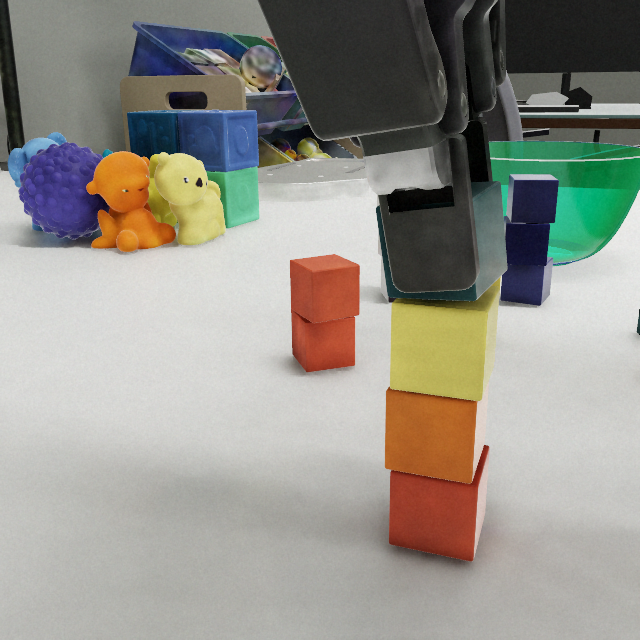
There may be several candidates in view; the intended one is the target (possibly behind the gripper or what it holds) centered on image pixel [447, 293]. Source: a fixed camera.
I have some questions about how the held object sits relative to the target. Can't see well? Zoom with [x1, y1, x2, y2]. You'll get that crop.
[350, 170, 540, 360]
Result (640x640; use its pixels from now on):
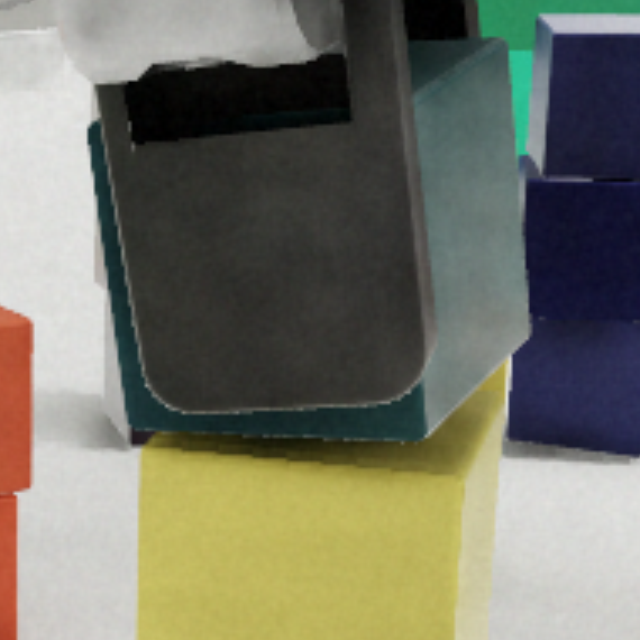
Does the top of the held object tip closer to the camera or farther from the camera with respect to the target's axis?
closer
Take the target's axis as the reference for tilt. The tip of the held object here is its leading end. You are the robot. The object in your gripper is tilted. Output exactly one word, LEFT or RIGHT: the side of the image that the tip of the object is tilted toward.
RIGHT
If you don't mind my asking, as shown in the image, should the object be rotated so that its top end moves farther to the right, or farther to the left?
Its top end should move 8° farther to the right.
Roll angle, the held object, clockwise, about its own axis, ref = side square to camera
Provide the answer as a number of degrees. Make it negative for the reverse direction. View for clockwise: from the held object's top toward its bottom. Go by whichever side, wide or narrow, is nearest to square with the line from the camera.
+25
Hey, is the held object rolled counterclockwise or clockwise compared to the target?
clockwise
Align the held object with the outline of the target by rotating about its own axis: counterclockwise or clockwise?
counterclockwise
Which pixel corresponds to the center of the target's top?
(328,417)
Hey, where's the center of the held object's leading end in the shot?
(331,385)
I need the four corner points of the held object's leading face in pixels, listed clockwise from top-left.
(123,433), (253,334), (534,338), (424,446)
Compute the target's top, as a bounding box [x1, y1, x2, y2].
[134, 364, 508, 479]
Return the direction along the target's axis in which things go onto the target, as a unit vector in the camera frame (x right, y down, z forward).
[0.01, 0.95, 0.32]
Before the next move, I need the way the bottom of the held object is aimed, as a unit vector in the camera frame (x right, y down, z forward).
[0.16, 0.93, 0.34]
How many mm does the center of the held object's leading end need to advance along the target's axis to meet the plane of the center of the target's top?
2.7 mm
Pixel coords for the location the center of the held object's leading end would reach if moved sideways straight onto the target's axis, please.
(329,385)
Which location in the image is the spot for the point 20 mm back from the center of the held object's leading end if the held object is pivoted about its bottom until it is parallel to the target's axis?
(343,143)
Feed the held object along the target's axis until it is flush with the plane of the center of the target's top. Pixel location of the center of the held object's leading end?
(330,417)
